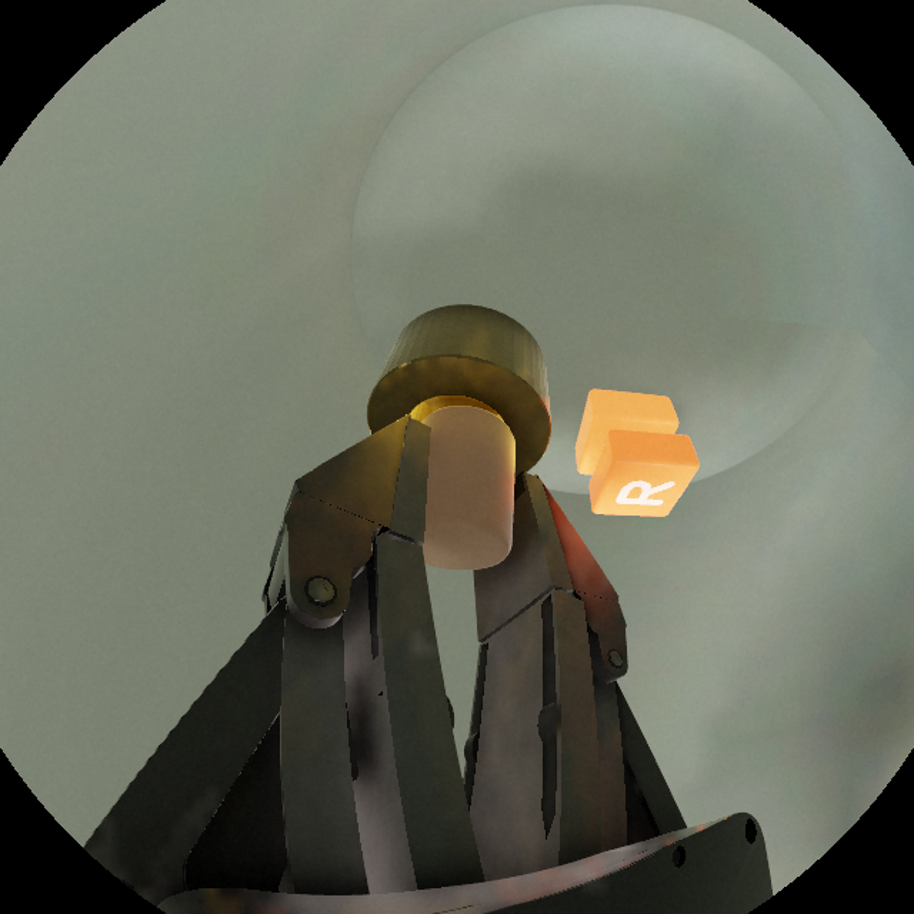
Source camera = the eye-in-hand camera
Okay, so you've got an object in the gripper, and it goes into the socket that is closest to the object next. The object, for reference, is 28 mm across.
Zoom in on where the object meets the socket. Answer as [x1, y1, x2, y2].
[340, 330, 630, 620]
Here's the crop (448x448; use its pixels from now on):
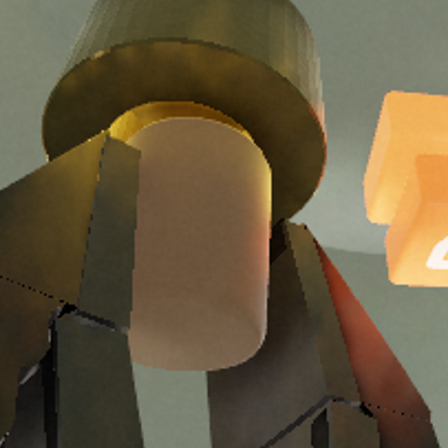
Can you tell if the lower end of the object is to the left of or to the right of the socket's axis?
Right
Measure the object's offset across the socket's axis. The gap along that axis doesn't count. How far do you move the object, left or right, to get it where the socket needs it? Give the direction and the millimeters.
3 mm left
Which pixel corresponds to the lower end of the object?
(193, 169)
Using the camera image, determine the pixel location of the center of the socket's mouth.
(180, 160)
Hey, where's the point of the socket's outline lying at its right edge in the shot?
(257, 173)
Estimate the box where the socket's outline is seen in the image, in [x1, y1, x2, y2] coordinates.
[104, 100, 258, 210]
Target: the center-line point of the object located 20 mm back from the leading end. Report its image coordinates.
(180, 261)
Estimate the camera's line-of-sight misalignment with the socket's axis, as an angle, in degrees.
46
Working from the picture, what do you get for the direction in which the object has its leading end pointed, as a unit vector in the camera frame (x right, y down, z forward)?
[0.12, -0.76, 0.64]
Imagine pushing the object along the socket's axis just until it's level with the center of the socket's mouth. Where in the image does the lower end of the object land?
(194, 163)
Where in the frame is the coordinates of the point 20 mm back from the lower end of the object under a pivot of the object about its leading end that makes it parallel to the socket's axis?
(180, 260)
